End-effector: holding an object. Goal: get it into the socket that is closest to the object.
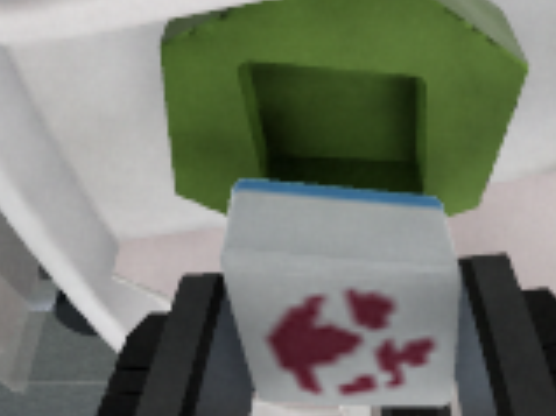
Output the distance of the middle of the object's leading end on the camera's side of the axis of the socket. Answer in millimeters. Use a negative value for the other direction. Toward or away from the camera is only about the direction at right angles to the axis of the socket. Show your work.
Leading end at (345, 257), socket at (339, 137)
Gap along the axis ≈ 25.2 mm
Pushed straight in, it lands at (339, 150)
Its miss has a component of 12.6 px away from the camera
Scale that way ≈ 3.95 px/mm
Offset = 12.6 / 3.95 = 3.2 mm
Answer: -3.2

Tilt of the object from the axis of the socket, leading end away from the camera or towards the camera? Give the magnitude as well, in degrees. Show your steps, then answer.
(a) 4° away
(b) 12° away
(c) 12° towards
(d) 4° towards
Leading end at (345, 257)
10 mm back along its center line: (348, 302)
If it were straight, that would be at (348, 310)
The difference has a component of 7.4 px towards the camera
At about 3.54 px/mm, that's 7.4 / 3.54 = 2.1 mm
Its back end leans asin(2.1 / 10) = 12° that way, so its leading end points away from the camera
Answer: b
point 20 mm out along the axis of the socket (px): (344, 220)
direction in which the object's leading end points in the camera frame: [0.02, -0.52, 0.86]
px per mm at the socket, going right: 5.4
